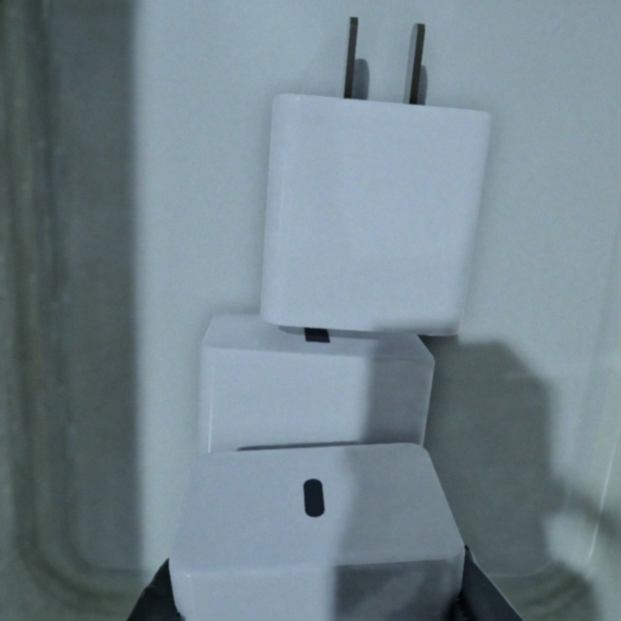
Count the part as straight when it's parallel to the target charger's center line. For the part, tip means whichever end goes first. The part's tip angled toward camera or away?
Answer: toward
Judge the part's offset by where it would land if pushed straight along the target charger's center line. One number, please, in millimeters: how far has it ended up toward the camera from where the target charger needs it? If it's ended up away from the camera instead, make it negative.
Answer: -3.8 mm
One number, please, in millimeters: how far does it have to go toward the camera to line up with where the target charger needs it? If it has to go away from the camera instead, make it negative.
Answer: +3.8 mm
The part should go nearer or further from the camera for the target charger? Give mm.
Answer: Nearer, 3.8 mm.
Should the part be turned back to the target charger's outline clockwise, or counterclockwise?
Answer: clockwise
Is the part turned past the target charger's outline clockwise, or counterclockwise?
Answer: counterclockwise
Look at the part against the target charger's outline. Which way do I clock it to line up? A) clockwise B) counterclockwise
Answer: A
